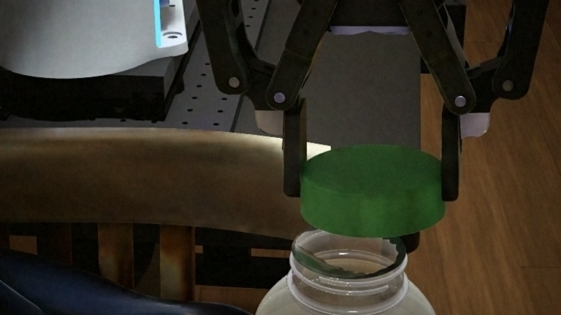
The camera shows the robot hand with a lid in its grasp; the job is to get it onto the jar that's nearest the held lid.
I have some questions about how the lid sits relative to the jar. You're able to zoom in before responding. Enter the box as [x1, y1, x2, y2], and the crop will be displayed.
[200, 5, 510, 315]
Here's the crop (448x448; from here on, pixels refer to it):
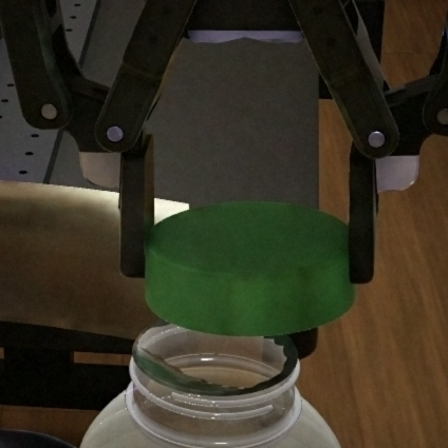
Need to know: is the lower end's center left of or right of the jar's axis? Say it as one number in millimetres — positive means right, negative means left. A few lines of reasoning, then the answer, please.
Lower end at (250, 294), jar at (214, 349)
Gap along the axis ≈ 18.8 mm
Pushed straight on, it lands at (247, 350)
Its miss has a component of 33.5 px right
Scale that way ≈ 3.43 px/mm
Offset = 33.5 / 3.43 = 9.8 mm
=> 9.8
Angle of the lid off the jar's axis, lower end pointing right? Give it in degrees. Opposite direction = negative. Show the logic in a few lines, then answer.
Lower end at (250, 294)
10 mm back along its center line: (249, 262)
If it were straight, that would be at (251, 264)
The difference has a component of 1.8 px left
At about 3.52 px/mm, that's 1.8 / 3.52 = 0.5 mm
Its back end leans asin(0.5 / 10) = 3° that way, so its lower end points right
=> 3
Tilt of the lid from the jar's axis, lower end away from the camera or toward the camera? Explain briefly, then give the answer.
Lower end at (250, 294)
10 mm back along its center line: (249, 262)
If it were straight, that would be at (251, 264)
The difference has a component of 1.9 px away from the camera
At about 1.65 px/mm, that's 1.9 / 1.65 = 1.2 mm
Its back end leans asin(1.2 / 10) = 7° that way, so its lower end points toward the camera
=> toward
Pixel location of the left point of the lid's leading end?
(145, 295)
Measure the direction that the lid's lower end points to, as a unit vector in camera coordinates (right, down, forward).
[0.04, 0.94, 0.34]
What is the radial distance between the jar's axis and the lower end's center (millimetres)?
9.8
